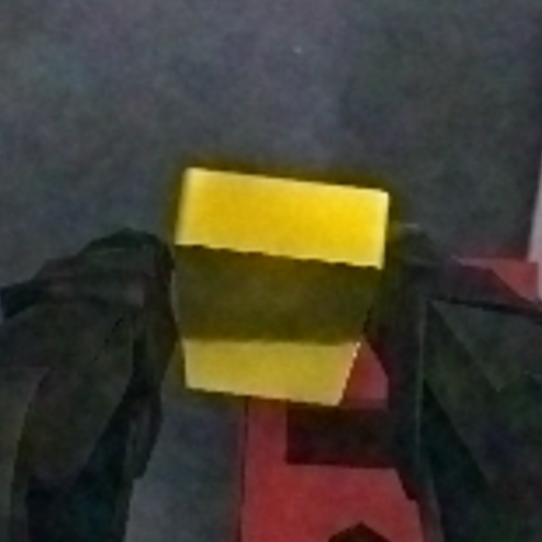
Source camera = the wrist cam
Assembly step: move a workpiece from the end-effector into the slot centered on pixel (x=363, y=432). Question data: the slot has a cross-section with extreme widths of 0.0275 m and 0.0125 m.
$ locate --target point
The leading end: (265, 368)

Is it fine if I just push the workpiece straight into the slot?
No. Swing the workpiece's rear end 4° toward the bottom of the picture, pivoting on its leading end. Twist it 4° anticlockwise, as seen from its rear end. Move the workpiece 17.7 mm to the right and 7.3 mm toward the bottom of the picture. Then guide it straight in.

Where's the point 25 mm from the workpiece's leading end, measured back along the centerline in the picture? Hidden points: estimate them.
(269, 328)

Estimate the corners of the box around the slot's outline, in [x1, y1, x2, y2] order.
[284, 393, 441, 472]

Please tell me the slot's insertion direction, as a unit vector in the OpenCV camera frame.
[0.00, 0.28, 0.96]

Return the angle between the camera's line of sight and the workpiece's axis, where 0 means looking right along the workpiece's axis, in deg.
14°

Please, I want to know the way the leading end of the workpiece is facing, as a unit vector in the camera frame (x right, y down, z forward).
[-0.01, 0.34, 0.94]

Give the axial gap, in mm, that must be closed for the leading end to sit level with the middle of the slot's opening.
Hard to tell when looking along the axis: about 10 to 37 mm. A side view would help.

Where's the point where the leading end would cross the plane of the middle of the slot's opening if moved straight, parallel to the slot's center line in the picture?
(264, 392)

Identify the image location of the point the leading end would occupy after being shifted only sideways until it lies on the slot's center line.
(374, 412)
